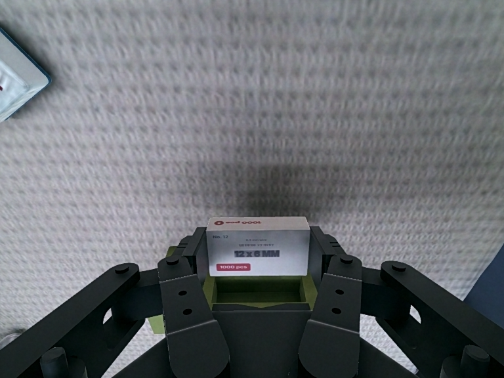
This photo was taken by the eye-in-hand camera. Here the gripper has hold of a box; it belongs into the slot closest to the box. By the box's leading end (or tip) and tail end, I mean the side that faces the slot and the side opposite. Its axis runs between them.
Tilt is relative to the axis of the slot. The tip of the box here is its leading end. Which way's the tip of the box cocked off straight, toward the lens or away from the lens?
Toward

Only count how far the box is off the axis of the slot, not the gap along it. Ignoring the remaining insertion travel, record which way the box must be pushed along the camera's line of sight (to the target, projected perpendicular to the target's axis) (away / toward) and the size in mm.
Away, 5.3 mm
